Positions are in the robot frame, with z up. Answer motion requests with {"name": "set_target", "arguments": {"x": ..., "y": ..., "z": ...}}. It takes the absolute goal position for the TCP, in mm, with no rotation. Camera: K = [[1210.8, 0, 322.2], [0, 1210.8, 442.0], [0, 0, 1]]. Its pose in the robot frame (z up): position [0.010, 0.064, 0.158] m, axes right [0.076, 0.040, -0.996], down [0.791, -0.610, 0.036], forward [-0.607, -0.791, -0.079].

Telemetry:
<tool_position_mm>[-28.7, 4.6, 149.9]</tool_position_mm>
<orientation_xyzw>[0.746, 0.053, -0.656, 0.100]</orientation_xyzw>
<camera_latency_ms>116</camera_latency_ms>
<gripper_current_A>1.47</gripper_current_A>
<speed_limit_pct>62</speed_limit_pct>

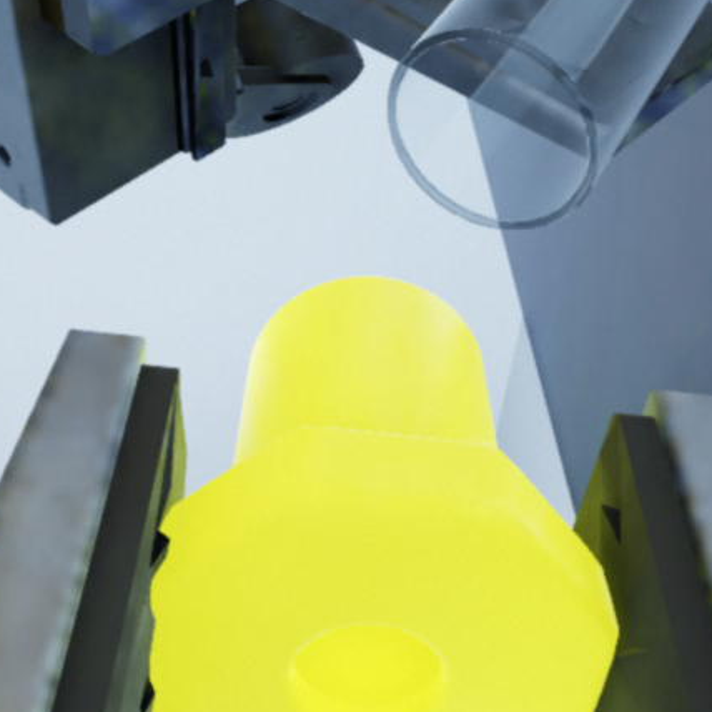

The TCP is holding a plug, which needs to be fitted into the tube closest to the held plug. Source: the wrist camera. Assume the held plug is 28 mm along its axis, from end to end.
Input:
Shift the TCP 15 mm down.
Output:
{"name": "set_target", "arguments": {"x": -28.7, "y": 4.6, "z": 134.9}}
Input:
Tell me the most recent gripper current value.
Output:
1.47 A
